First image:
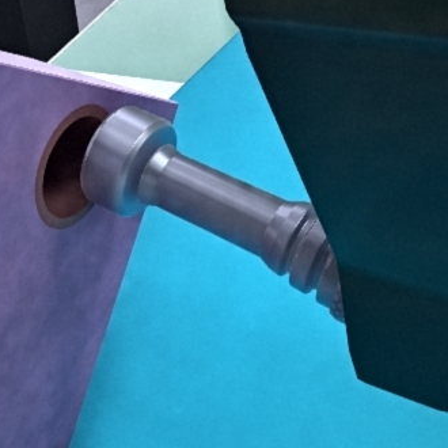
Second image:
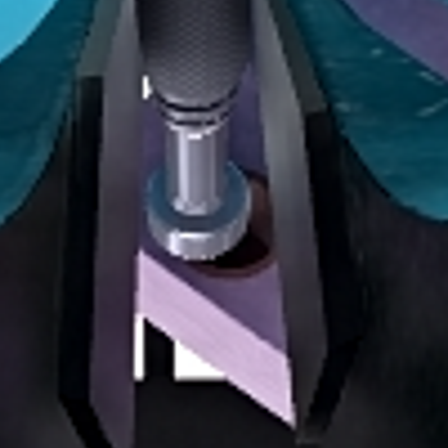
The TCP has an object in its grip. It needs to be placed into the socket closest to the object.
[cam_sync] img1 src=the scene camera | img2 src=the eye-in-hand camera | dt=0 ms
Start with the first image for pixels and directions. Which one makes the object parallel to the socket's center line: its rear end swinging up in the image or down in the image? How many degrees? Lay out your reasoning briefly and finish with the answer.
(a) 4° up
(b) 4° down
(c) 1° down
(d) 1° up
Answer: Leading end at [108, 152]
30 mm back along its center line: [269, 227]
If it were straight, that would be at [270, 210]
The difference has a component of 15.9 px down in the image
At about 6.77 px/mm, that's 15.9 / 6.77 = 2.3 mm
Its rear end leans asin(2.3 / 30) = 4° that way, so its leading end points up in the image
=> a

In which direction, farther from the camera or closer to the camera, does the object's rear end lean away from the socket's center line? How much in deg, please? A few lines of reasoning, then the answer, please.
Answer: Leading end at [108, 152]
30 mm back along its center line: [269, 227]
If it were straight, that would be at [270, 210]
The difference has a component of 6.2 px farther from the camera
At about 2.36 px/mm, that's 6.2 / 2.36 = 2.6 mm
Its rear end leans asin(2.6 / 30) = 5° that way, so its leading end points closer to the camera
=> 5° farther

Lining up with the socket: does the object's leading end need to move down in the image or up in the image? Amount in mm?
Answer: 4.3 mm down

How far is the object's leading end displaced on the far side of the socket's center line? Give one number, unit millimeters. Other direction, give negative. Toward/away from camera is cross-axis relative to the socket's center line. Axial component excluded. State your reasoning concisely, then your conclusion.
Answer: The first image: leading end at [108, 152], socket at [77, 168]
The second image: leading end at [198, 218], socket at [230, 222]
Let g be the gap along the axis, d the offset away from the first image's camera, and s the offset downward in the first image
s ≈ -4.3 mm
In the first image it looks 4.0 mm out along the axis: 0.84 g + 0.54 d + 0.01 s = 4.0
In the second image it looks -5.6 mm across the axis (right is positive): -0.73 d + 0.68 s = -5.6
Solving: g = 2.5 mm, d = 3.7 mm
=> 3.7
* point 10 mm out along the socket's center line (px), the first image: [125, 186]
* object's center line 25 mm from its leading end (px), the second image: [195, 134]
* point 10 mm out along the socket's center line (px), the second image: [231, 197]
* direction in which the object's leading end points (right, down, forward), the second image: [0.06, 0.70, 0.71]
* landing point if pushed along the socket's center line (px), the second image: [198, 223]
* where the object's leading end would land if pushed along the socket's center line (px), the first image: [96, 148]
